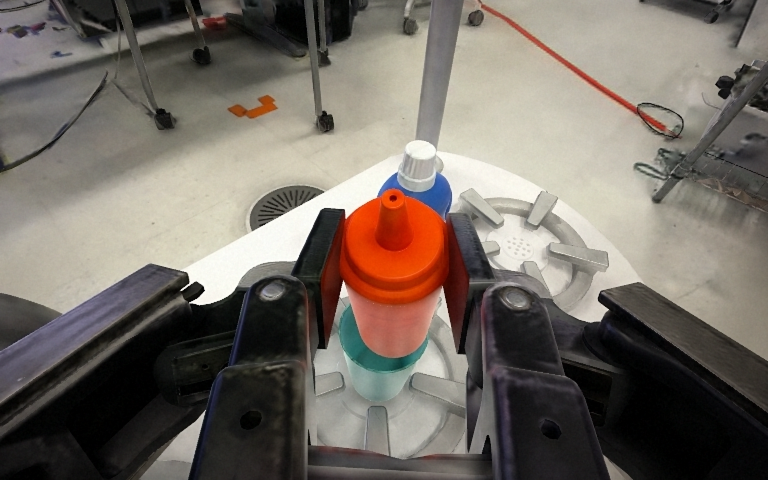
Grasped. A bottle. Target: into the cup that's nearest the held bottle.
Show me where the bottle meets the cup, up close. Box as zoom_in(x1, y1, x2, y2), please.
zoom_in(140, 30, 590, 480)
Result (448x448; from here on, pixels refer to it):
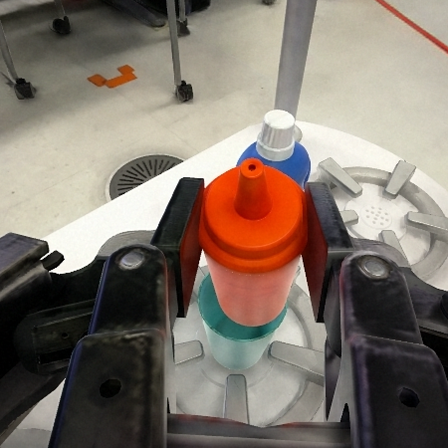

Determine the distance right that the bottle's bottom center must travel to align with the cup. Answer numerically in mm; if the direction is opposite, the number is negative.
-4.3

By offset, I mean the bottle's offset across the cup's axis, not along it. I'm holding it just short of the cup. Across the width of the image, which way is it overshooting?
To the right.

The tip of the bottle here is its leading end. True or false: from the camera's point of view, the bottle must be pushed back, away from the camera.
True

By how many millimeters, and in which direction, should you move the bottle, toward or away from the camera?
3.9 mm away from the camera

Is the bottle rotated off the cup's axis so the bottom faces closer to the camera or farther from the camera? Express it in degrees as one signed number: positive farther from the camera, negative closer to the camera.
13.1

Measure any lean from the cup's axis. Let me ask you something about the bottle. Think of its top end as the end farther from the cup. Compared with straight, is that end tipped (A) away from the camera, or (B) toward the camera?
B

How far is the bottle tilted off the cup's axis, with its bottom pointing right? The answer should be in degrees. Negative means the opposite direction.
2.5

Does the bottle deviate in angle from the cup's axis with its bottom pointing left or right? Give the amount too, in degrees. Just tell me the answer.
2.5° right

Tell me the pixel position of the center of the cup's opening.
(243, 296)

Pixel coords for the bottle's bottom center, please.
(252, 290)

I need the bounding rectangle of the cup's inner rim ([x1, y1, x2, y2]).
[200, 260, 285, 339]

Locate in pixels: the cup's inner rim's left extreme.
(200, 290)

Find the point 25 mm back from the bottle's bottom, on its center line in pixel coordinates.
(252, 276)

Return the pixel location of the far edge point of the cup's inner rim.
(248, 260)

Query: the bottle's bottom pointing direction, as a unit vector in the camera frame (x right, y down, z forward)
[0.02, 0.46, 0.89]

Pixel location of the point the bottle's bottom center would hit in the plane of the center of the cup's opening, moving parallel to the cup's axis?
(250, 304)
